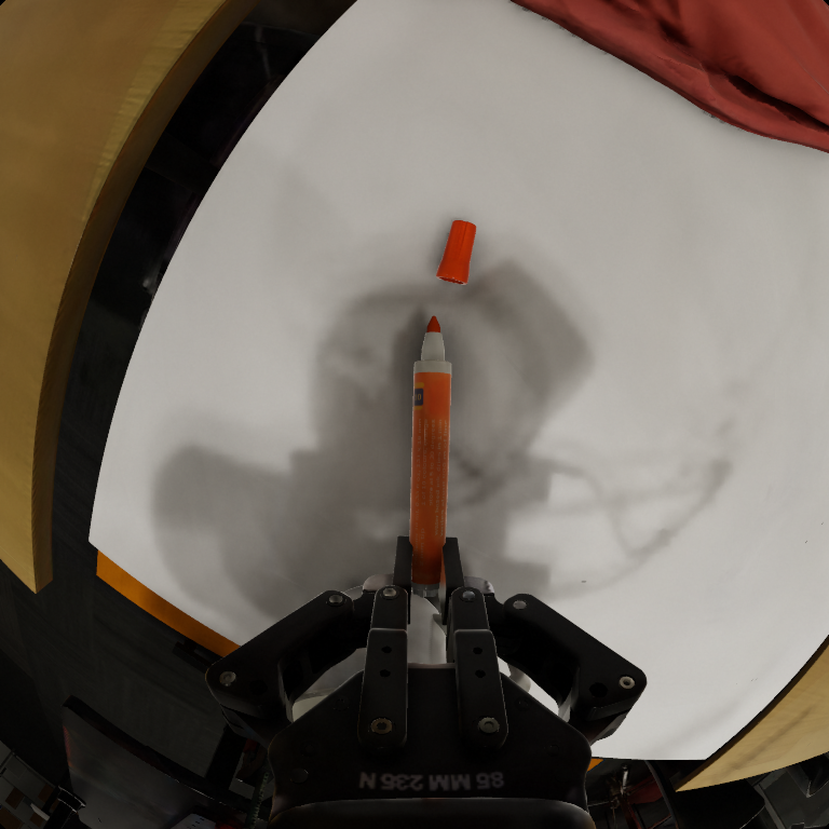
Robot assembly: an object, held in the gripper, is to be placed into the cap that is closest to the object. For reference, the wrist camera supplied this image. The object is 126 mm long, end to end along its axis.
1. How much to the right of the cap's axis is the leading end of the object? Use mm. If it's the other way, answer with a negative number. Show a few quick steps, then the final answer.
Leading end at x=433, y=315, cap at x=451, y=280
Gap along the axis ≈ 17.6 mm
Pushed straight in, it lands at x=442, y=277
Its miss has a component of 9.0 px to the left
Scale that way ≈ 2.23 px/mm
Offset = 9.0 / 2.23 = 4.0 mm
So: -4.0

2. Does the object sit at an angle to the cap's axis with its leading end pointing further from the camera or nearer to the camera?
further

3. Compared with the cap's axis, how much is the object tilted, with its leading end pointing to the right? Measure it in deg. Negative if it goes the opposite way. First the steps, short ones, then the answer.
Leading end at x=433, y=315
50 mm back along its center line: x=431, y=427
If it were straight, that would be at x=409, y=421
The difference has a component of 22.7 px to the right
At about 2.23 px/mm, that's 22.7 / 2.23 = 10.2 mm
Its back end leans asin(10.2 / 50) = 12° that way, so its leading end points to the left
So: -12
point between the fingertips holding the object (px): x=426, y=554
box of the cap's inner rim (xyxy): [439, 277, 463, 283]
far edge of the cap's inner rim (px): x=450, y=281
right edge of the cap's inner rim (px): x=463, y=283
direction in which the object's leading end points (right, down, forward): [0.03, -1.00, 0.04]
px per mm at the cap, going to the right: 2.2
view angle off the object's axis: 73 degrees
